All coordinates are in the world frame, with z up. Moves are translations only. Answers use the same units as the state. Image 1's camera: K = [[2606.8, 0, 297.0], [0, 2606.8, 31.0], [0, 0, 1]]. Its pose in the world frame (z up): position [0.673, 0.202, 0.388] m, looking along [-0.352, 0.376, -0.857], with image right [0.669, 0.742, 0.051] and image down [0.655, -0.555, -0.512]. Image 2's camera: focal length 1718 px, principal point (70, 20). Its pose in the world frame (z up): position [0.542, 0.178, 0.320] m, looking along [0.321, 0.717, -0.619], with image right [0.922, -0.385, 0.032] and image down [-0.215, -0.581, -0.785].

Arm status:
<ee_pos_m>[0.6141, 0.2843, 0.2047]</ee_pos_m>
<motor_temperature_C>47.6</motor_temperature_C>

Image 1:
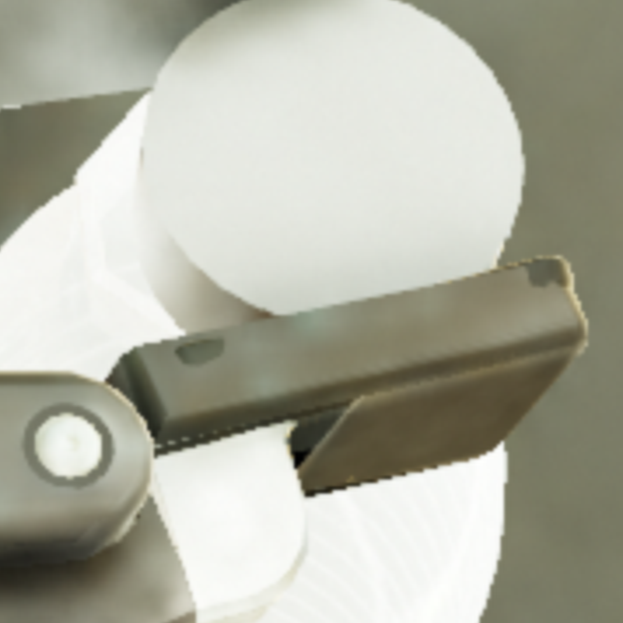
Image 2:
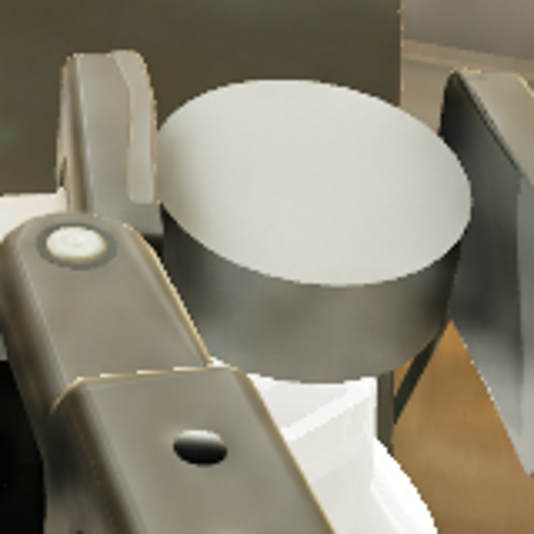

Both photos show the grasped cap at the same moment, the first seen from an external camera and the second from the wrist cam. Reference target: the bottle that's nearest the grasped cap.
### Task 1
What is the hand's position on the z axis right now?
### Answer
0.2047 m

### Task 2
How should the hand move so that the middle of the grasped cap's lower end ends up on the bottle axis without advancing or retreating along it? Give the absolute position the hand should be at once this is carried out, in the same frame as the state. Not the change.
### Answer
[0.6077, 0.2802, 0.2047]

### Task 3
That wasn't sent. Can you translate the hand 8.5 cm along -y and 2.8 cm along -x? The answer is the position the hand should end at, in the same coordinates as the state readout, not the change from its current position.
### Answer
[0.5861, 0.1993, 0.2047]
